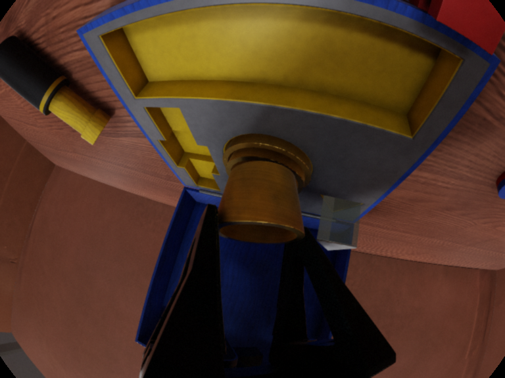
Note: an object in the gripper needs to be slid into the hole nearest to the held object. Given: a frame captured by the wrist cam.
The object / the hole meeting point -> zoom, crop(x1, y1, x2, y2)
crop(160, 60, 380, 280)
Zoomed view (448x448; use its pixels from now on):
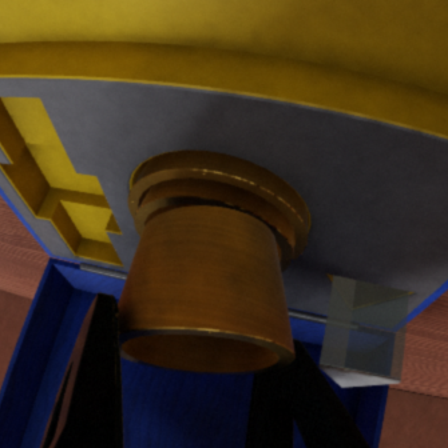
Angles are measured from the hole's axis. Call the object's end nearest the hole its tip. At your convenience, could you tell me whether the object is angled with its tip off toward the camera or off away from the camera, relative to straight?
Away
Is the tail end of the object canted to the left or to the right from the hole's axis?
Right
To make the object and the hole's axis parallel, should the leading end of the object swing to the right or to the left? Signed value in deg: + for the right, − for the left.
10
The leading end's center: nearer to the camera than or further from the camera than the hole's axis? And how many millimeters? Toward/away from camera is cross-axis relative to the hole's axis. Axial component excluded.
20.0 mm nearer
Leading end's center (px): (208, 241)
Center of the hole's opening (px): (211, 244)
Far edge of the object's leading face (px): (201, 269)
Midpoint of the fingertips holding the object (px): (197, 332)
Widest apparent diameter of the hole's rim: 140 px
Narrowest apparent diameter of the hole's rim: 62 px
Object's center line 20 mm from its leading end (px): (203, 315)
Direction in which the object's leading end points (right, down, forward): [0.09, -0.90, 0.43]
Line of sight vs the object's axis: 61°
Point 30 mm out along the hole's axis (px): (186, 336)
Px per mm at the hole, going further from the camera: 1.4
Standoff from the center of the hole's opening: 9.2 mm
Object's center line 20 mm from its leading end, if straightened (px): (188, 313)
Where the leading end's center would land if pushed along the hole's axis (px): (217, 211)
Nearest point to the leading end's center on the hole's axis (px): (204, 271)
